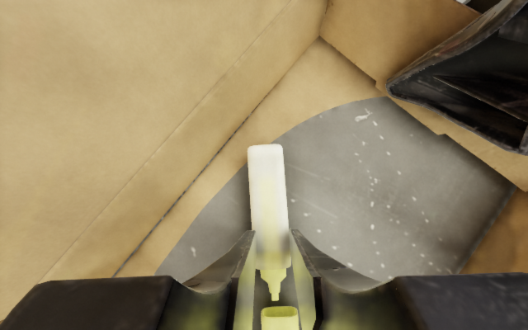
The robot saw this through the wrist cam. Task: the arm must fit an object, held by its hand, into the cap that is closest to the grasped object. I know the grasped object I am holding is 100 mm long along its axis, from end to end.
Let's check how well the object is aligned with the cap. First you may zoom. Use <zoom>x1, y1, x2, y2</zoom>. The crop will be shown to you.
<zoom>210, 230, 310, 330</zoom>
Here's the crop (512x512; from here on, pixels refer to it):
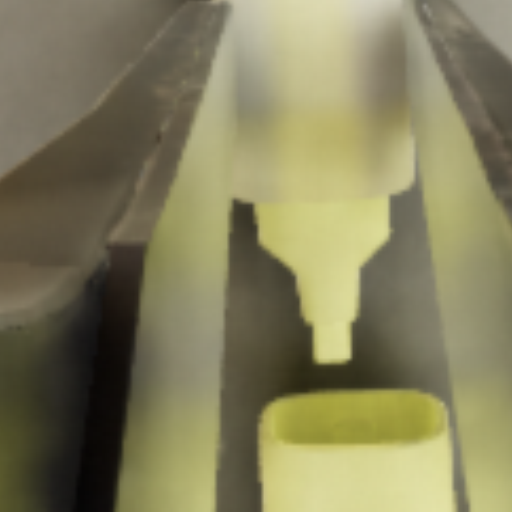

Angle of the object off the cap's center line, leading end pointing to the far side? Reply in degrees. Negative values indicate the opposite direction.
9

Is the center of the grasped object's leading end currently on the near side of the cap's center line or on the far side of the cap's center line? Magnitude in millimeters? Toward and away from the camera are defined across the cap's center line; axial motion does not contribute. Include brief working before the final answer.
Leading end at (333, 358), cap at (353, 418)
Gap along the axis ≈ 7.9 mm
Pushed straight in, it lands at (337, 427)
Its miss has a component of 8.5 px to the near side
Scale that way ≈ 3.83 px/mm
Offset = 8.5 / 3.83 = 2.2 mm
So: 2.2 mm to the near side

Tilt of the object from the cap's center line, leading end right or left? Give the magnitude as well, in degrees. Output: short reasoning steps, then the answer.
Leading end at (333, 358)
30 mm back along its center line: (316, 119)
If it were straight, that would be at (318, 108)
The difference has a component of 1.8 px left
At about 7.84 px/mm, that's 1.8 / 7.84 = 0.2 mm
Its tail end leans asin(0.2 / 30) = 0° that way
So: 0 degrees

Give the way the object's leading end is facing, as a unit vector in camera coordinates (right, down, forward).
[0.07, 1.00, -0.01]

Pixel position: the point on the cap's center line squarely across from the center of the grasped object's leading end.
(349, 350)
